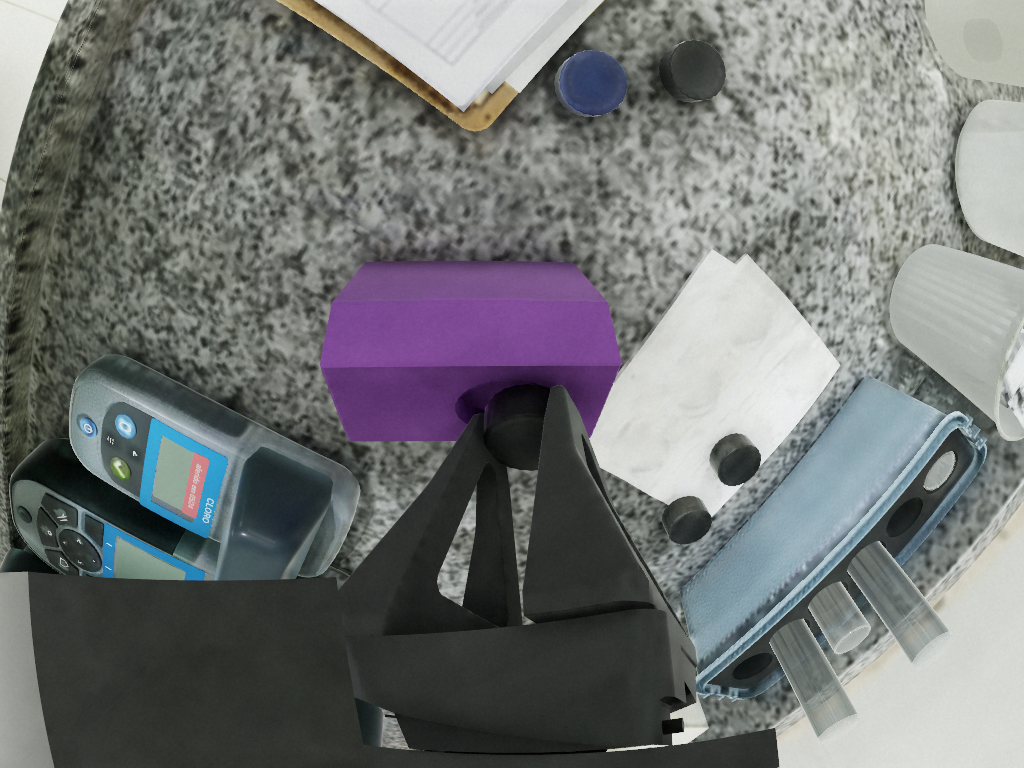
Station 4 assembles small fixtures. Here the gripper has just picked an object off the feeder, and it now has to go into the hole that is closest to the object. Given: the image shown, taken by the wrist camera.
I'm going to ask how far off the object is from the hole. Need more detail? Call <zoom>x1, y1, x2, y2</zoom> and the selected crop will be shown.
<zoom>390, 320, 610, 540</zoom>
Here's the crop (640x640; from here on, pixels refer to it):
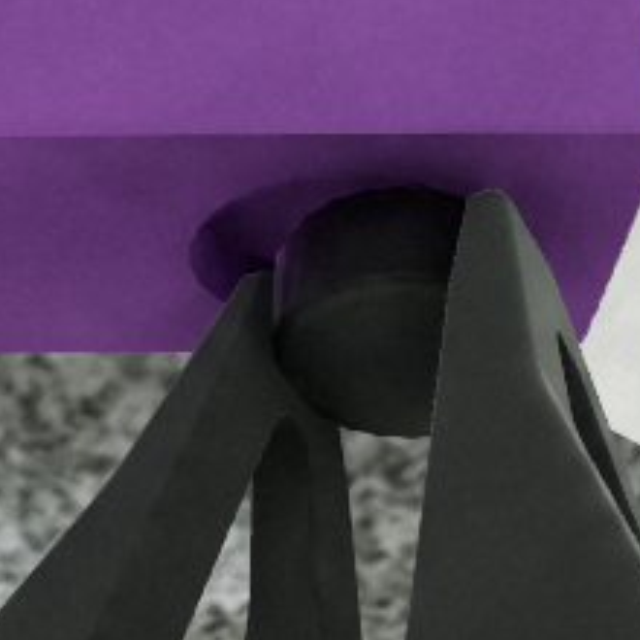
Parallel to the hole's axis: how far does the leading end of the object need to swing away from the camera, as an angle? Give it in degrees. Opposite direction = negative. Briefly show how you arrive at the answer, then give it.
If it were straight, the object would be seen about 59° from end-on
It's seen about 47° from end-on
Its tail end leans 59 - 47 = 12° closer to the camera, so its leading end points farther from the camera
So: -12
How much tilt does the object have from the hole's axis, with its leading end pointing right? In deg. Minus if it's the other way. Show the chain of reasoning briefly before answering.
Leading end at [405, 271]
10 mm back along its center line: [404, 344]
If it were straight, that would be at [413, 355]
The difference has a component of 8.6 px left
At about 9.92 px/mm, that's 8.6 / 9.92 = 0.9 mm
Its tail end leans asin(0.9 / 10) = 5° that way, so its leading end points right
So: 5
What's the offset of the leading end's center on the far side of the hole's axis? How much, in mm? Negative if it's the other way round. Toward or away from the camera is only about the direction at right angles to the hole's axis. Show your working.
Leading end at [405, 271], hole at [336, 254]
Gap along the axis ≈ 3.6 mm
Pushed straight in, it lands at [403, 242]
Its miss has a component of 7.0 px closer to the camera
Scale that way ≈ 4.94 px/mm
Offset = 7.0 / 4.94 = 1.4 mm
So: -1.4
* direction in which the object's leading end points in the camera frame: [0.04, -0.69, 0.72]
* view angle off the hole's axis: 58°
